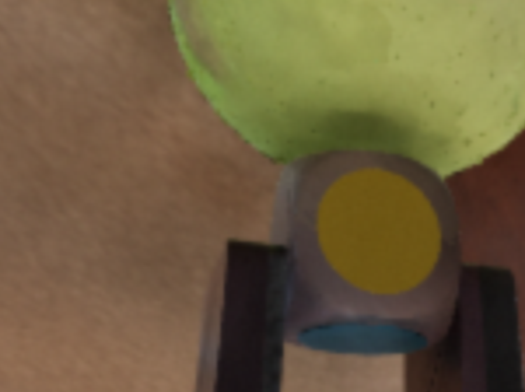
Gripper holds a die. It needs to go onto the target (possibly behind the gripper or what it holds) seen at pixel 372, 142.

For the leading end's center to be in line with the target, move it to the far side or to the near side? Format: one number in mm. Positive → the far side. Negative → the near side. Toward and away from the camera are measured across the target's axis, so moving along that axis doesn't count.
+3
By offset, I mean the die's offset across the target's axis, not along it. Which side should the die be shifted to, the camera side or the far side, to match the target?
The far side, 3 mm.
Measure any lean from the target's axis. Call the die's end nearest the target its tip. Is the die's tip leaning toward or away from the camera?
It's leaning toward the camera.
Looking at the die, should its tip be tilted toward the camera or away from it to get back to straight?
away
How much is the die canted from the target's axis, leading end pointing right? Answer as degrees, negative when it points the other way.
0
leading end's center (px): x=358, y=176
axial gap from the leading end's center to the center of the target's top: 7 mm
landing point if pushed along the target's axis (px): x=359, y=129
